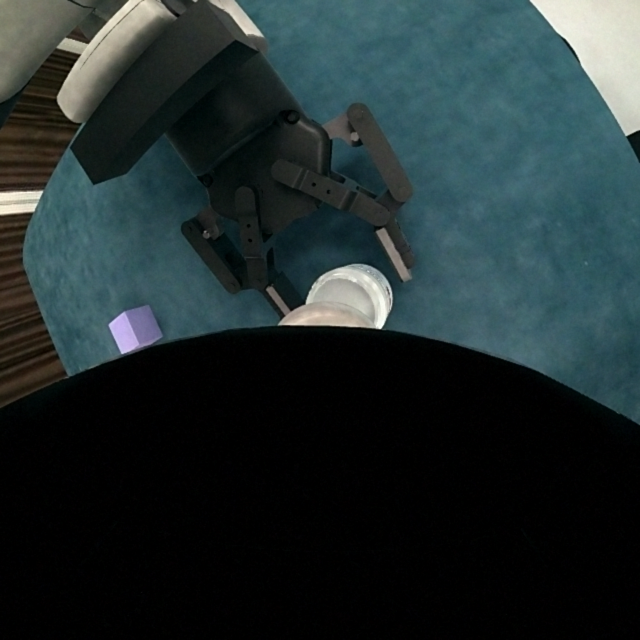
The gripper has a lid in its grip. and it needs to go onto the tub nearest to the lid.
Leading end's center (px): (326, 357)
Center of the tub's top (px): (340, 313)
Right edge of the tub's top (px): (378, 316)
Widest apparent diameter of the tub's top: 76 px
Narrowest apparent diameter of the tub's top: 70 px
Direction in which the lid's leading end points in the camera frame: [0.02, -0.32, 0.95]
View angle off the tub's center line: 21°
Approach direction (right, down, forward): [0.34, -0.25, 0.91]
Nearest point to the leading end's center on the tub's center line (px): (316, 332)
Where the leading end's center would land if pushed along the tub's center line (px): (348, 333)

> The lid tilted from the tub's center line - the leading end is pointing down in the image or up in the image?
Up

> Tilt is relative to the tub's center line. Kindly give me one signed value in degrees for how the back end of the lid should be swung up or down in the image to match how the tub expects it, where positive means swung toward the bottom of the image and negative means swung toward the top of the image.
-3°

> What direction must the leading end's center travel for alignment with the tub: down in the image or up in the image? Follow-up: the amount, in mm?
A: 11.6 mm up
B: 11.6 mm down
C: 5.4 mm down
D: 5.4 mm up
A

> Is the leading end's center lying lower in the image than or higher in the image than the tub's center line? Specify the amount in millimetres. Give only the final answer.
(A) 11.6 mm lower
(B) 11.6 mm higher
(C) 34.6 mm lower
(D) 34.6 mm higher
A

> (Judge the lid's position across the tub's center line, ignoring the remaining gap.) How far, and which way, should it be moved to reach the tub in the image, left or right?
4.7 mm left

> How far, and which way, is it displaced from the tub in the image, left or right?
4.7 mm right

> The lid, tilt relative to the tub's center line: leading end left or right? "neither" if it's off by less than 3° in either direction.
Left

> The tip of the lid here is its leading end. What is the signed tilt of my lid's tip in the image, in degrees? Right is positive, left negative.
-19°
